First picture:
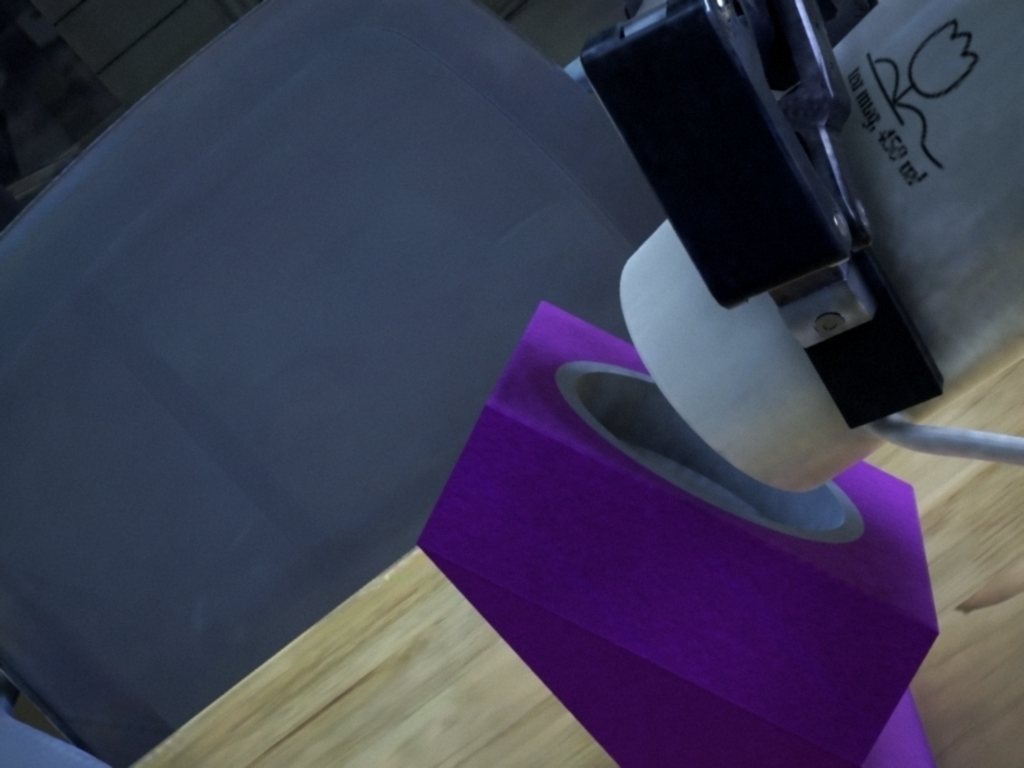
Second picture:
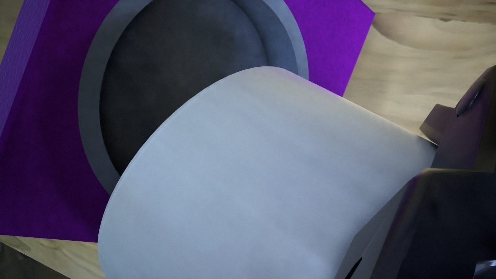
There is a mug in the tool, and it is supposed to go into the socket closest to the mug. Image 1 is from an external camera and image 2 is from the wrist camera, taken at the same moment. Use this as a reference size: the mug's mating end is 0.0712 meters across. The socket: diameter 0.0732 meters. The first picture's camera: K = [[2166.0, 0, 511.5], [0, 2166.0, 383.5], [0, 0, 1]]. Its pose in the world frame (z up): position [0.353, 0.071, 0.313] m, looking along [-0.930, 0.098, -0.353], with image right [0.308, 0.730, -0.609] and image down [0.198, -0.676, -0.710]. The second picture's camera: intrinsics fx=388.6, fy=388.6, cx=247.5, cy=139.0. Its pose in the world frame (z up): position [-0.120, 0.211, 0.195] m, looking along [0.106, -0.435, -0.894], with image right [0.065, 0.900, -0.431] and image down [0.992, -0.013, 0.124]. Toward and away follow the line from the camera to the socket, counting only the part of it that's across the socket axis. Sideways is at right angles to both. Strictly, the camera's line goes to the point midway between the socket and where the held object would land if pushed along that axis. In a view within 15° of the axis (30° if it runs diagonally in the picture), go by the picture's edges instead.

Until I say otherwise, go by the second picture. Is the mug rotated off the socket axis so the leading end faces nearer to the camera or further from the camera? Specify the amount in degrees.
21 degrees nearer
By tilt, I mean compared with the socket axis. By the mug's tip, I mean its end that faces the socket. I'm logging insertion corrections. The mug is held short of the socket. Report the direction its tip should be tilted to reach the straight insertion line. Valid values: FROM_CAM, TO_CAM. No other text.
FROM_CAM
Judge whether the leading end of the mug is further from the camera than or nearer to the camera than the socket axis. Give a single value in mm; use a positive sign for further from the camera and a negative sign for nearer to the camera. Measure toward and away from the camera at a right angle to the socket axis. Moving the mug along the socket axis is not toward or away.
-5
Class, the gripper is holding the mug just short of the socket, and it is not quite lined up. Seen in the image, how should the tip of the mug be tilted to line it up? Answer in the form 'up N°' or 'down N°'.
down 12°
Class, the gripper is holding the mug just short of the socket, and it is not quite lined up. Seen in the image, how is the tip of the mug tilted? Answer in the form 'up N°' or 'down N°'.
up 12°
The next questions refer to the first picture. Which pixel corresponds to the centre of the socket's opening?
(710, 448)
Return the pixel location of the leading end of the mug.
(724, 372)
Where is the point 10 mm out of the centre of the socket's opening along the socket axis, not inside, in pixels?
(729, 413)
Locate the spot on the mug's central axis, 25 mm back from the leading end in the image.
(802, 307)
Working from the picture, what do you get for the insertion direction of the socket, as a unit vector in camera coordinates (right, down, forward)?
[-0.43, 0.86, 0.28]
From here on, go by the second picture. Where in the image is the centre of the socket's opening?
(216, 104)
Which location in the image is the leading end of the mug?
(215, 181)
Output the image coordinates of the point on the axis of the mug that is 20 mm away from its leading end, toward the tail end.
(270, 231)
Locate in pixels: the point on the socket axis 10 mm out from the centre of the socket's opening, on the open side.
(234, 111)
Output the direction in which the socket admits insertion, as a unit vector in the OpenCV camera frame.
[-0.60, -0.26, 0.75]
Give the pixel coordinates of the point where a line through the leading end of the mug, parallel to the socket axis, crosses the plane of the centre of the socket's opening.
(175, 155)
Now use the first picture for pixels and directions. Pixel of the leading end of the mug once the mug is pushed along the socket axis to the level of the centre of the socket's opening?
(678, 457)
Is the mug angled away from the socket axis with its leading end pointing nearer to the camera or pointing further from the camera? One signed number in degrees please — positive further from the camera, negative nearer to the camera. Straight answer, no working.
13
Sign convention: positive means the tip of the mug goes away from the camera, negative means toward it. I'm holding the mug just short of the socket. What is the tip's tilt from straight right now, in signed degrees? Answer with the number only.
13
